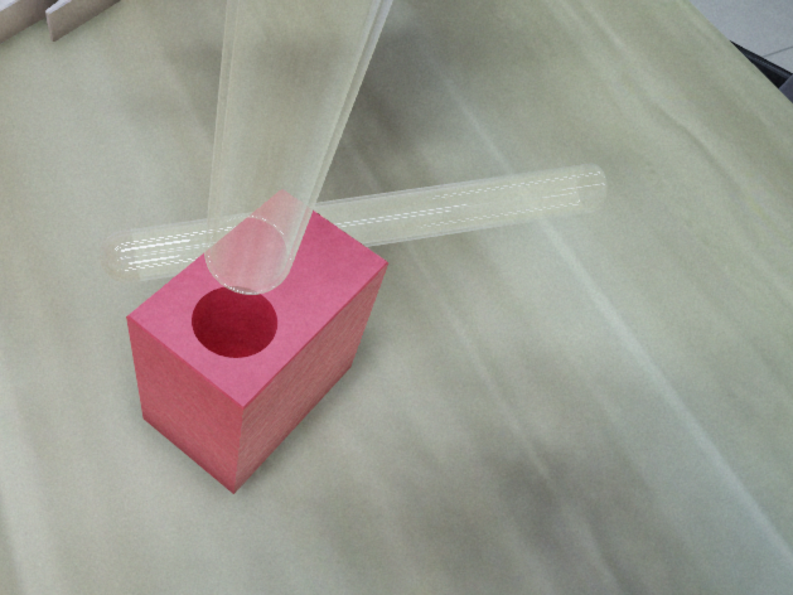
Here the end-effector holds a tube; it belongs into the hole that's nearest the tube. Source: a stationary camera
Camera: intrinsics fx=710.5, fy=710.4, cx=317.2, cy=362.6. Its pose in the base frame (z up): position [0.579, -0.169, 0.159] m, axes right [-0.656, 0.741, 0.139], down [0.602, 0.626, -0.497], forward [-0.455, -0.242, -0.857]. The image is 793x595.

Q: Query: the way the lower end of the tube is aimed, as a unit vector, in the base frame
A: [-0.17, -0.21, -0.96]
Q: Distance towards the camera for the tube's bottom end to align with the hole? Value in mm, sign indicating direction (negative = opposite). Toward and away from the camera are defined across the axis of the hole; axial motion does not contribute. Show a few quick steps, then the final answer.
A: Lower end at (248, 253), hole at (235, 320)
Gap along the axis ≈ 18.2 mm
Pushed straight in, it lands at (243, 313)
Its miss has a component of 8.2 px farther from the camera
Scale that way ≈ 4.37 px/mm
Offset = 8.2 / 4.37 = 1.9 mm
Final answer: +1.9
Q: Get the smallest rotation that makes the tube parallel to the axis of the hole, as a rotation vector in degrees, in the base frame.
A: [12, -10, 0]
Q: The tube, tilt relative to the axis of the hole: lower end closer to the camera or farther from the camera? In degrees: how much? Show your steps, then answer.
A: If it were straight, the tube would be seen about 39° from end-on
It's seen about 23° from end-on
Its top leans 39 - 23 = 16° closer to the camera, so its lower end points farther from the camera
Final answer: Farther, 16°
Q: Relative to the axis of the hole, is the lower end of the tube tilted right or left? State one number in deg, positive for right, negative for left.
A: -3
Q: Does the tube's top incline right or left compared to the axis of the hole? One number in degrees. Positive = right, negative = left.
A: +3
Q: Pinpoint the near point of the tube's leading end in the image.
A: (245, 295)
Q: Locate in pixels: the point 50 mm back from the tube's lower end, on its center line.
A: (292, 64)
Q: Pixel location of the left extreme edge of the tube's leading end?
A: (204, 248)
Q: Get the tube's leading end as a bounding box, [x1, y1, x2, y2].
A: [204, 213, 292, 295]
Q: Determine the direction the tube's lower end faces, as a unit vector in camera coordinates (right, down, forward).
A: [-0.18, 0.24, 0.95]
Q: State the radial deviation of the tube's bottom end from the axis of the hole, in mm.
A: 2.4 mm
